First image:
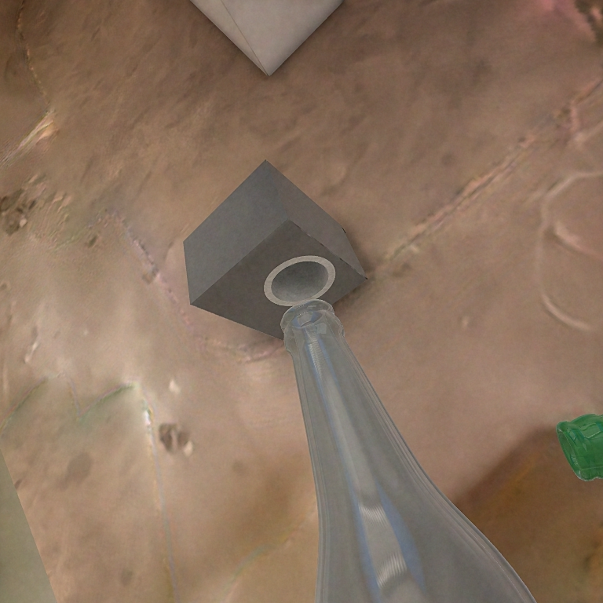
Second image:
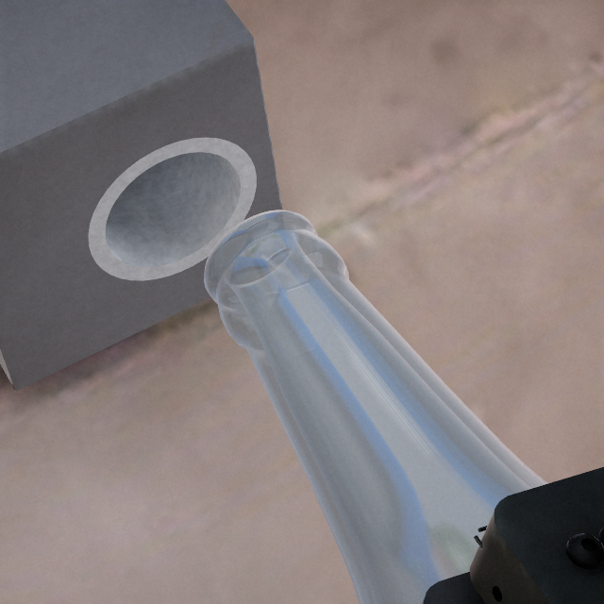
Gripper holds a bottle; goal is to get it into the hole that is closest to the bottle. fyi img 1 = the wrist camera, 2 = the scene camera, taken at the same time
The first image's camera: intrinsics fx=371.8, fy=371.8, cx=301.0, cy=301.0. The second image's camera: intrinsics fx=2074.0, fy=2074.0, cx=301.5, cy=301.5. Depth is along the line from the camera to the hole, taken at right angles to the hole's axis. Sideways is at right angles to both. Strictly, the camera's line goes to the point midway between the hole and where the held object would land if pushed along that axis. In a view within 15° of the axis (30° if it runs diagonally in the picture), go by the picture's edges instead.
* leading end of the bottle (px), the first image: [305, 314]
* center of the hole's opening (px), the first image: [300, 282]
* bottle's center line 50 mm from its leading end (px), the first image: [340, 409]
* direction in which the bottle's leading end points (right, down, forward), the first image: [-0.29, -0.78, 0.55]
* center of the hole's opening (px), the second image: [173, 210]
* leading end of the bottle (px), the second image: [255, 251]
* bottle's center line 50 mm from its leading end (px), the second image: [366, 417]
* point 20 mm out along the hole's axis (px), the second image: [211, 266]
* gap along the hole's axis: 34.7 mm
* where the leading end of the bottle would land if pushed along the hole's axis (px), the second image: [185, 151]
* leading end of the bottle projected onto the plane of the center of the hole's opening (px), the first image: [288, 265]
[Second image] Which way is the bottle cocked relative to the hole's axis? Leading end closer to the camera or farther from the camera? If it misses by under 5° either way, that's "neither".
neither
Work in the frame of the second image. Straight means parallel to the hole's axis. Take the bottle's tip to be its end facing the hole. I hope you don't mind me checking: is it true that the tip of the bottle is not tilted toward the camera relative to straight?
No
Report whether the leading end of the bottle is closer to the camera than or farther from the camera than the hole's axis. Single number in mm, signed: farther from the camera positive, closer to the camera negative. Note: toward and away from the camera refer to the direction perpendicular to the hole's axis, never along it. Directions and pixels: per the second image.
-15.0
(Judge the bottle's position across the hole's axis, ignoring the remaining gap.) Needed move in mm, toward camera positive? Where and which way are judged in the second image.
-15.0 mm
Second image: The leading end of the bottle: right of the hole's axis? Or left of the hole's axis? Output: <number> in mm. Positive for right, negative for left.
10.0
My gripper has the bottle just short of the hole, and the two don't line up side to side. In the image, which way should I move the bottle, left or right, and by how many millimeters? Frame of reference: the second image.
Left, 10.0 mm
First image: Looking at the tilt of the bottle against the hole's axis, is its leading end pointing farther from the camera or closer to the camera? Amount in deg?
closer, 2.6°
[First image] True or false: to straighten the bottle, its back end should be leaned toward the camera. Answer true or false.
true
